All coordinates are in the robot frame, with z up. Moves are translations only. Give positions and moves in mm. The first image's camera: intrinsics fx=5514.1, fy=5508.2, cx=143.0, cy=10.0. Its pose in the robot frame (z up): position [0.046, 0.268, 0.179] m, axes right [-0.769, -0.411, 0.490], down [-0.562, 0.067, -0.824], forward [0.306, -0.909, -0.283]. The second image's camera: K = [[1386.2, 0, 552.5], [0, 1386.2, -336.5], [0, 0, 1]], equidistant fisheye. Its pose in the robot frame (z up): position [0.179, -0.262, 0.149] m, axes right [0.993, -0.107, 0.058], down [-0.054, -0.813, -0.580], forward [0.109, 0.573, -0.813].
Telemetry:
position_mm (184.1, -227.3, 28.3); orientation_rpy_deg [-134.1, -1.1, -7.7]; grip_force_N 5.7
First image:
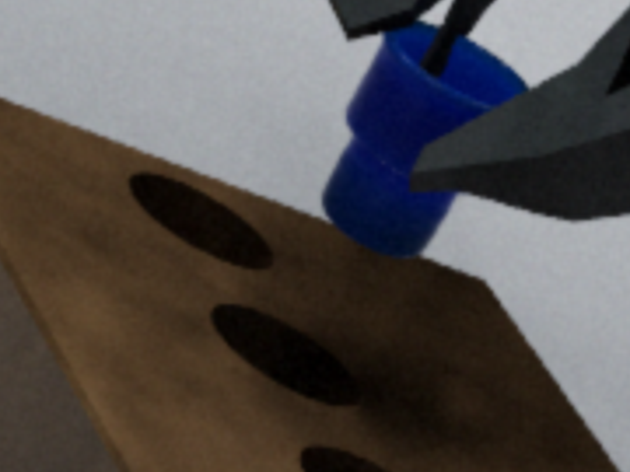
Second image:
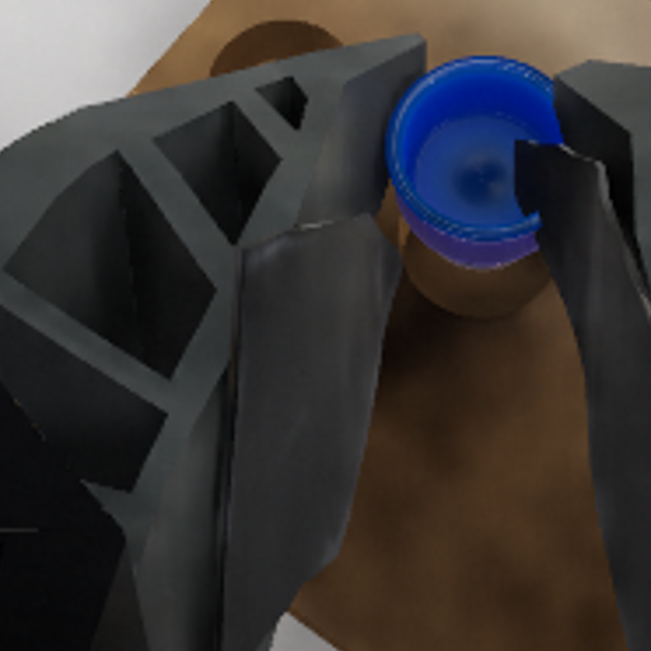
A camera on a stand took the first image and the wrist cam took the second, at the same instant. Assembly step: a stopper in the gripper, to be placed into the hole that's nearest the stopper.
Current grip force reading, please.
5.7 N
